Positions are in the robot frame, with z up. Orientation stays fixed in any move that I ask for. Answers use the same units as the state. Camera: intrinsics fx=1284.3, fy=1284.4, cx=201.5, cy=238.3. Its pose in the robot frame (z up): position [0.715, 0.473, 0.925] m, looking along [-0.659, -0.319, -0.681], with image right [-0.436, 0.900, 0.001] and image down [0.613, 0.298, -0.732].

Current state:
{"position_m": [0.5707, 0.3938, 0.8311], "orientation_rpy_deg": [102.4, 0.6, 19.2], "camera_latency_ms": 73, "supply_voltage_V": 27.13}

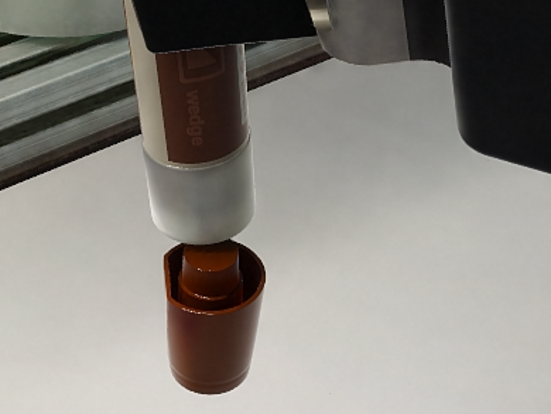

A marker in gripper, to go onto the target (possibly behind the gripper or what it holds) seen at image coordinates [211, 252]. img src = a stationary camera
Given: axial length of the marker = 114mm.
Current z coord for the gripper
0.8311 m

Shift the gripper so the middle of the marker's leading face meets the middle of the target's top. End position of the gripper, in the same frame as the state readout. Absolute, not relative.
[0.5782, 0.3988, 0.8297]

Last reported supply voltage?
27.13 V
